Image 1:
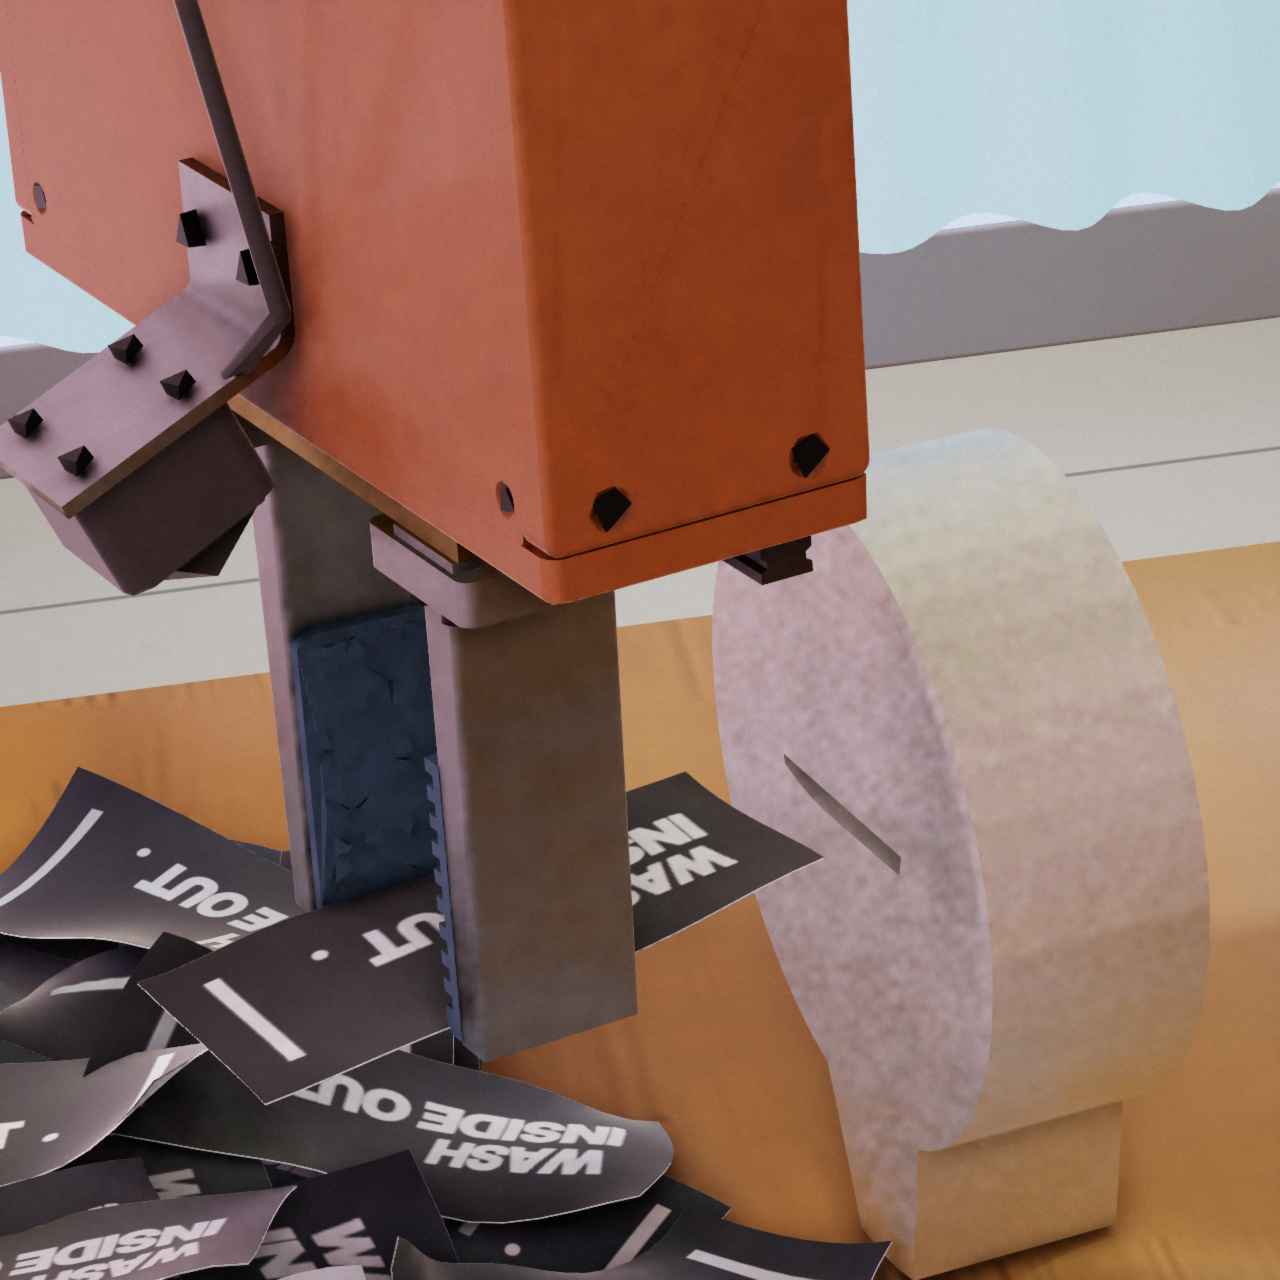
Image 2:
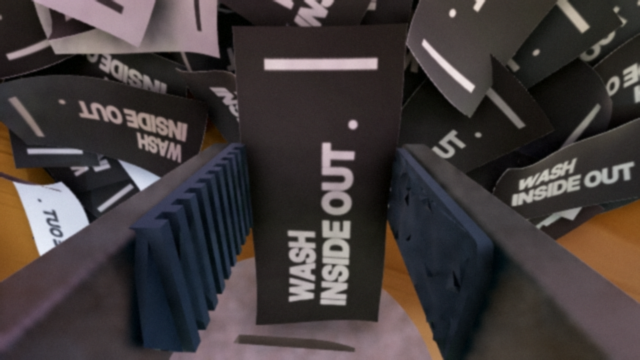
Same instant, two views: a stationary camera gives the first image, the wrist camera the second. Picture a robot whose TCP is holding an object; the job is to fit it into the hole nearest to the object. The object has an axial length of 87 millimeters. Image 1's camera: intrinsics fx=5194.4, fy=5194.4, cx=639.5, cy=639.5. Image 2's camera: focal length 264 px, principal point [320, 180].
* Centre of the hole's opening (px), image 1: [841, 815]
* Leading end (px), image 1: [759, 817]
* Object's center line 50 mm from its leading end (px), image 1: [444, 945]
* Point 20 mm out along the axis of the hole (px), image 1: [708, 849]
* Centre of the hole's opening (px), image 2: [295, 342]
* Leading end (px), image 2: [317, 323]
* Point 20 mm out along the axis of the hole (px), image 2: [302, 299]
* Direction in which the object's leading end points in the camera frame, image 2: [0.00, 0.95, 0.31]
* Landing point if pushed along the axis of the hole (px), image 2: [313, 343]
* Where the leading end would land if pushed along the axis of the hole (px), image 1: [824, 801]

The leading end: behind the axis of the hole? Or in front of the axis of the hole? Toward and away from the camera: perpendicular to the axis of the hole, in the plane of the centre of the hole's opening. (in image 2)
Behind

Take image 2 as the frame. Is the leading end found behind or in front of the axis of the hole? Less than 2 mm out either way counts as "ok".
ok

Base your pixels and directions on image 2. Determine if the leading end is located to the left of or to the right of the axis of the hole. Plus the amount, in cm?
Right, 0.61 cm

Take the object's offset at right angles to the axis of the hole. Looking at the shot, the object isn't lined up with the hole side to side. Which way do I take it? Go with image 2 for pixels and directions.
Left

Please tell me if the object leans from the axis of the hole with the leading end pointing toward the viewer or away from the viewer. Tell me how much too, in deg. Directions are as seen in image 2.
Toward, 4°

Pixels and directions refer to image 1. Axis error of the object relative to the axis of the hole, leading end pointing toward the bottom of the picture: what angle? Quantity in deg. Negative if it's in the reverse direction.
-7

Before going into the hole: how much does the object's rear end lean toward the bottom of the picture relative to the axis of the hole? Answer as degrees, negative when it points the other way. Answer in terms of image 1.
7
